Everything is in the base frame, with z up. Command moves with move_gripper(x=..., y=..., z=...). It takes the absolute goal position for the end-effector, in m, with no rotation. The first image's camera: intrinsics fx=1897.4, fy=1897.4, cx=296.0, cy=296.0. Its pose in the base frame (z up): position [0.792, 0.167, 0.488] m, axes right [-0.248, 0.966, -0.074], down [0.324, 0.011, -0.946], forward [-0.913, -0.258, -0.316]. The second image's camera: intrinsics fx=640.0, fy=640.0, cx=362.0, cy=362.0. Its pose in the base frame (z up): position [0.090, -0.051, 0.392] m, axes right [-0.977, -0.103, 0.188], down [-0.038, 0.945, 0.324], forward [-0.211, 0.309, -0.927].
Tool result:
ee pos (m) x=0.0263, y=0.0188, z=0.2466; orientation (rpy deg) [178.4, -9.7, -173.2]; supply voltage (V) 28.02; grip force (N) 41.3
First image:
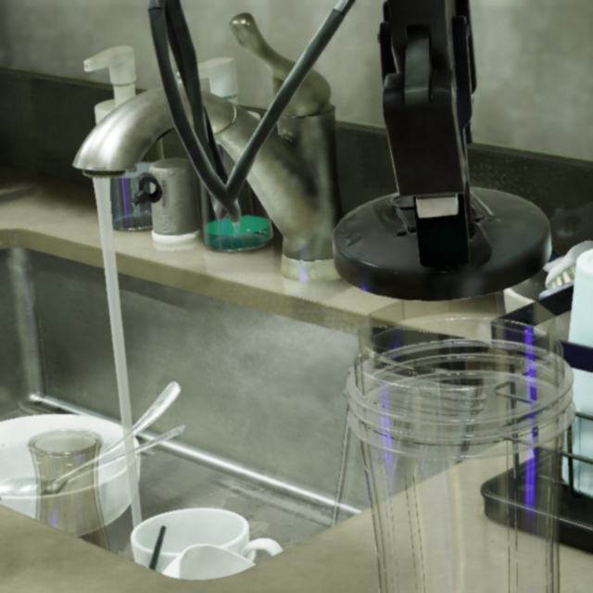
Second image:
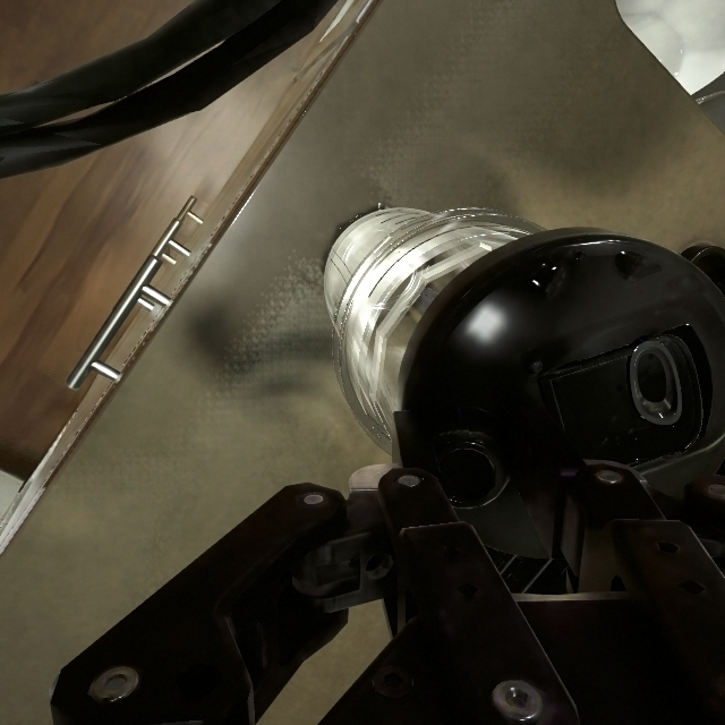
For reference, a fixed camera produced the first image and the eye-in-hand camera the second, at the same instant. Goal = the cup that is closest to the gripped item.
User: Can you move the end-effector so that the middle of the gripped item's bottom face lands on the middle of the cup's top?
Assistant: move_gripper(x=0.0305, y=0.0247, z=0.2153)

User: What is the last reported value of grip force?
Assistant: 41.3 N
